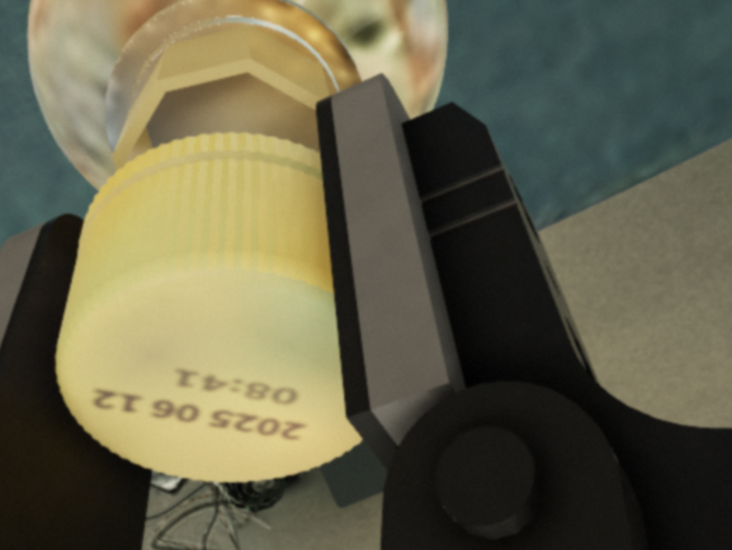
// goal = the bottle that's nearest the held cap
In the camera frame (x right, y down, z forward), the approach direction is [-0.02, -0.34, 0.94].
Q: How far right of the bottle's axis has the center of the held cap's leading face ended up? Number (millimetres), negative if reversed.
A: +0.6

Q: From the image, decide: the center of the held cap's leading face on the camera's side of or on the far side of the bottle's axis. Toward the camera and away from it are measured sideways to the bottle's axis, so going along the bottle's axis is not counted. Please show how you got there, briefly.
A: Leading end at [234, 251], bottle at [232, 171]
Gap along the axis ≈ 5.8 mm
Pushed straight on, it lands at [235, 223]
Its miss has a component of 51.5 px away from the camera
Scale that way ≈ 8.35 px/mm
Offset = 51.5 / 8.35 = 6.2 mm
Answer: Far side

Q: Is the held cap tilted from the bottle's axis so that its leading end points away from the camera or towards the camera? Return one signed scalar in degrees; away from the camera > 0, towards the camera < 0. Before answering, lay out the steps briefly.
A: If it were straight, the held cap would be seen about 31° from end-on
It's seen about 45° from end-on
Its rear end leans 45 - 31 = 14° away from the camera, so its leading end points towards the camera
Answer: -14

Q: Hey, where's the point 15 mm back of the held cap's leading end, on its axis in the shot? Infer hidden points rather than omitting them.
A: [229, 374]

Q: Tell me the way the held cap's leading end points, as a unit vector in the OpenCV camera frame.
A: [-0.01, -0.56, 0.83]
